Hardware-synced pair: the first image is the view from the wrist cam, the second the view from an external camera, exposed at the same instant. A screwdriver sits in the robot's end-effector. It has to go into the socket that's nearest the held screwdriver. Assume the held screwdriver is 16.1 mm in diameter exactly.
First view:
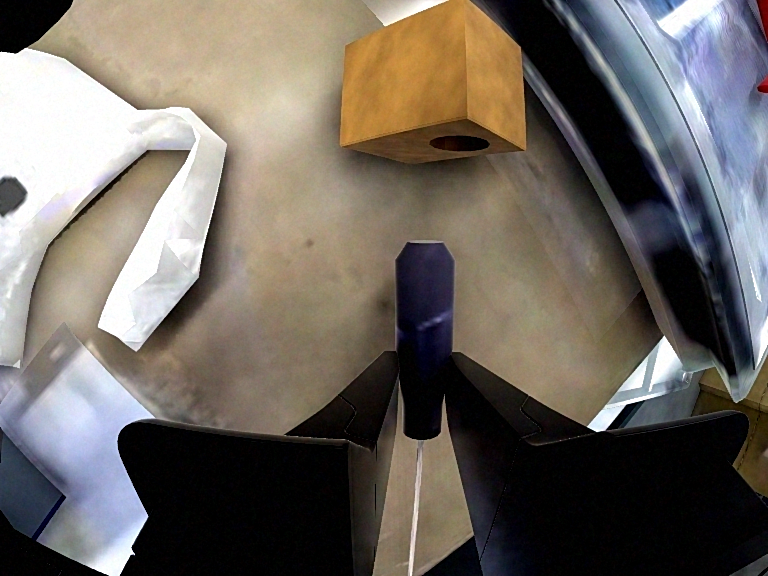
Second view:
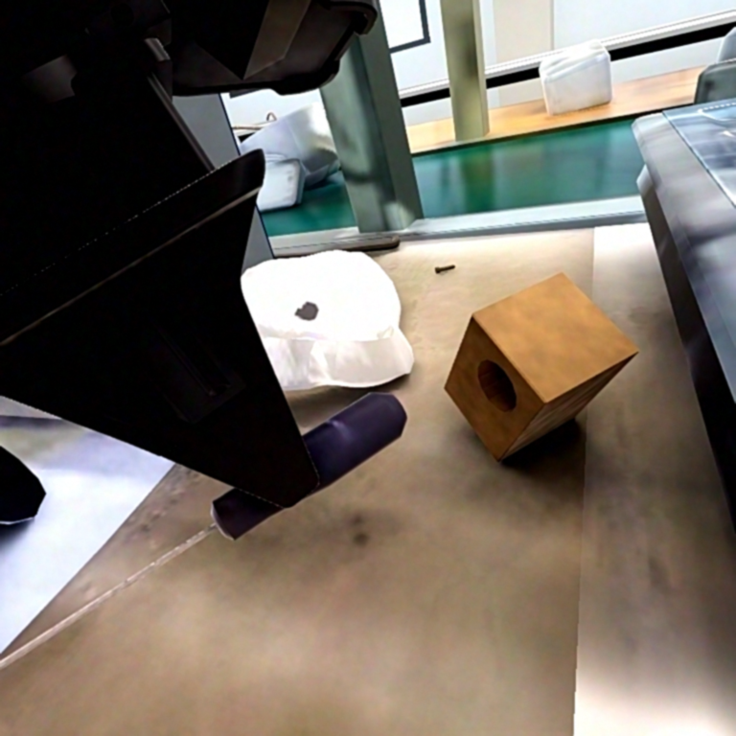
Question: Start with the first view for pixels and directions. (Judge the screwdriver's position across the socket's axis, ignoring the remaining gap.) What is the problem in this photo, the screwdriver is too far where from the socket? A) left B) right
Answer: A
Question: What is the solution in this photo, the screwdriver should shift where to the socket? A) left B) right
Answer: B
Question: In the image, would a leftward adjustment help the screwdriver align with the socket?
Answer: No
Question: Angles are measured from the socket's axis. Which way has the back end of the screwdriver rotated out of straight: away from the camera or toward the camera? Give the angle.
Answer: Away from the camera, 6°
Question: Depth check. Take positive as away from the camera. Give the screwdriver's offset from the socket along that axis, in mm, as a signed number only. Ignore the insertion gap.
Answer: -5.4
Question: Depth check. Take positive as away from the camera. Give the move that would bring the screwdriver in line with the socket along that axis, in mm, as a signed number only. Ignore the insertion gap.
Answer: +5.4
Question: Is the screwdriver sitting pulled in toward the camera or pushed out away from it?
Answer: Pulled in toward the camera, 5.4 mm.
